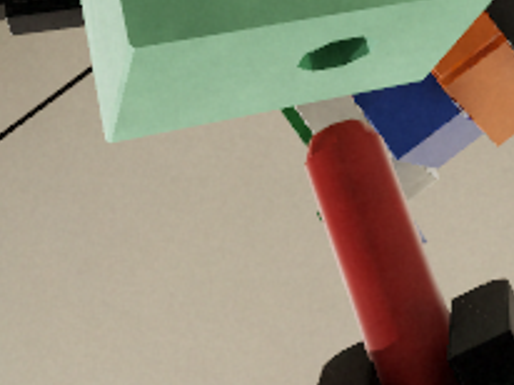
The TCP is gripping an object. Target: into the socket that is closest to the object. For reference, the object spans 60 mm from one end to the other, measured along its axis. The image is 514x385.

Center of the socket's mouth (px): [338, 54]
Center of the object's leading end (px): [335, 130]
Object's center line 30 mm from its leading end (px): [419, 363]
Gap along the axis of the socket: 10.0 mm
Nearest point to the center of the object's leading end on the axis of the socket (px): [358, 124]
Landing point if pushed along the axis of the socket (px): [316, 60]
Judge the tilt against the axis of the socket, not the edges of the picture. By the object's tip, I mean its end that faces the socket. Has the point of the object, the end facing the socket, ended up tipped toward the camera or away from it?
Away from it
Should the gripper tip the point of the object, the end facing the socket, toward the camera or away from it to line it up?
Toward the camera
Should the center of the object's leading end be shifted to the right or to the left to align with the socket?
Right
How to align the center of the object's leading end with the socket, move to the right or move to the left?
Right
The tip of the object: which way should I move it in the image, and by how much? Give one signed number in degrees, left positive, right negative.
-4°
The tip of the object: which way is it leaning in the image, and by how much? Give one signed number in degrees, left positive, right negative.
4°
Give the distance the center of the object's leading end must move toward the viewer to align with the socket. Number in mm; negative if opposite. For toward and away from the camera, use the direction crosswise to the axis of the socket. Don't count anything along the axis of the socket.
-0.1
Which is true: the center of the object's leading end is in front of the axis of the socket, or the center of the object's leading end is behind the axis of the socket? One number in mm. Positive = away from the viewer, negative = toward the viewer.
-0.1
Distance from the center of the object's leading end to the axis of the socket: 3.1 mm
